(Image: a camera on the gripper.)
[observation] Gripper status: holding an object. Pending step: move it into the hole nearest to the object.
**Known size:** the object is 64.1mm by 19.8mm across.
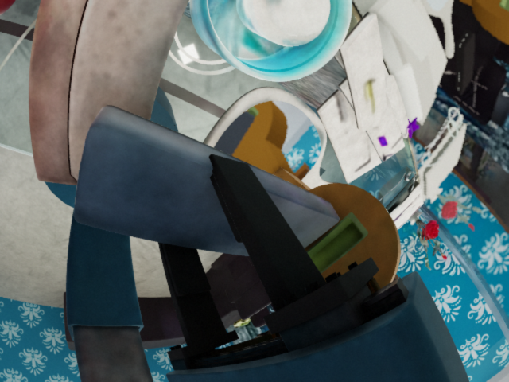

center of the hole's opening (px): [327, 251]
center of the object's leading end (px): [309, 232]
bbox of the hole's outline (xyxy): [294, 216, 364, 282]
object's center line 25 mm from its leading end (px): [291, 228]
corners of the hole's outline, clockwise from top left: [294, 263], [348, 216], [364, 235], [305, 282]
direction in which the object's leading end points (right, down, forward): [0.74, 0.27, 0.61]
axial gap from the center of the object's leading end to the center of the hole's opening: 7.6 mm
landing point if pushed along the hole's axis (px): [313, 233]
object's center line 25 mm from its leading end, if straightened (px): [294, 229]
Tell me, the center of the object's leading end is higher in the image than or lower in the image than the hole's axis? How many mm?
13.1 mm higher
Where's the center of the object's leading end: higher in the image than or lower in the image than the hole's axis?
higher
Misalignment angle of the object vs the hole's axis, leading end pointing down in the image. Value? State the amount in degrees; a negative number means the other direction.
0.7
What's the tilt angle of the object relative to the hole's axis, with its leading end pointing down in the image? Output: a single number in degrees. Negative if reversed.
0.7
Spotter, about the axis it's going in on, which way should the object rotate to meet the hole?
Counterclockwise
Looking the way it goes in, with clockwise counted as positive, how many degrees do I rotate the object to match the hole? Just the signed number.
-6.1
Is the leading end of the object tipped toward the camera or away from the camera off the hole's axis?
toward
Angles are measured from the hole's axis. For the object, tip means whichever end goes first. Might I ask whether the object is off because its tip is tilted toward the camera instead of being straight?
Yes
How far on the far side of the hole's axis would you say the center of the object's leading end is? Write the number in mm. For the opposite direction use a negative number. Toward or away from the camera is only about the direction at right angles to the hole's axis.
16.8
